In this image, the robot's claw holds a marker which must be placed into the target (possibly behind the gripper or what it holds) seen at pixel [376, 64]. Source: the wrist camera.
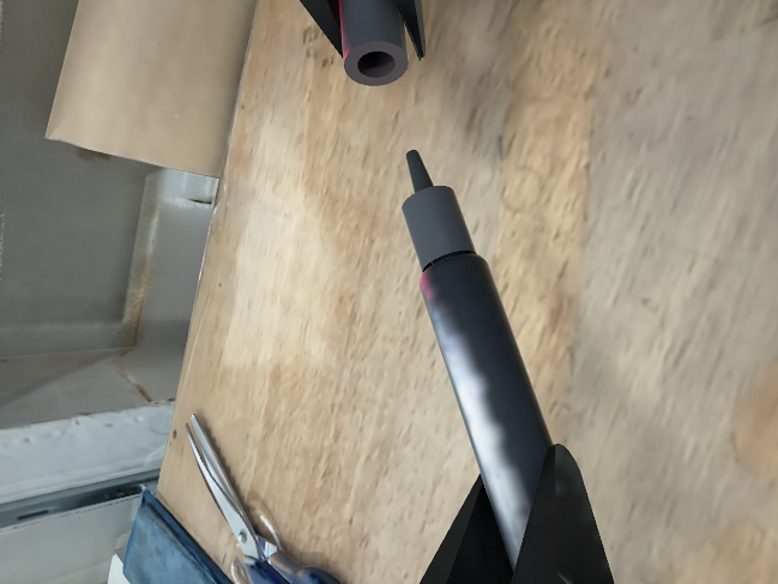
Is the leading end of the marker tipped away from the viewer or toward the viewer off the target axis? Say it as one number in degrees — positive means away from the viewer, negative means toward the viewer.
1
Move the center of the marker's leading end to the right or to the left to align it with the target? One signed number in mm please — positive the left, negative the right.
5.9
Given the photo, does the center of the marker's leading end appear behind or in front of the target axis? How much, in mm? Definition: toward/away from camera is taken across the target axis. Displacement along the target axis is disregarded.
in front, 3.6 mm
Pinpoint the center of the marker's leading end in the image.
[411, 152]
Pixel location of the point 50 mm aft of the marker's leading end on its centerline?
[485, 368]
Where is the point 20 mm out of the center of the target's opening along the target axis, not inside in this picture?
[383, 137]
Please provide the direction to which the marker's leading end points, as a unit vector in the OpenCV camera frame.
[-0.28, -0.91, 0.31]
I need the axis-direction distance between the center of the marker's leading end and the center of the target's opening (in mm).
26.8 mm
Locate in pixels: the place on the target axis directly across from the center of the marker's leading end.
[385, 164]
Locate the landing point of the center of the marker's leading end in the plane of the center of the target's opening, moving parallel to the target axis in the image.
[400, 51]
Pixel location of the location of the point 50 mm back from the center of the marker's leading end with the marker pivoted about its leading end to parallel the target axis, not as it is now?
[436, 379]
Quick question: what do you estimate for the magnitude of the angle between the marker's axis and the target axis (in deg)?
11°
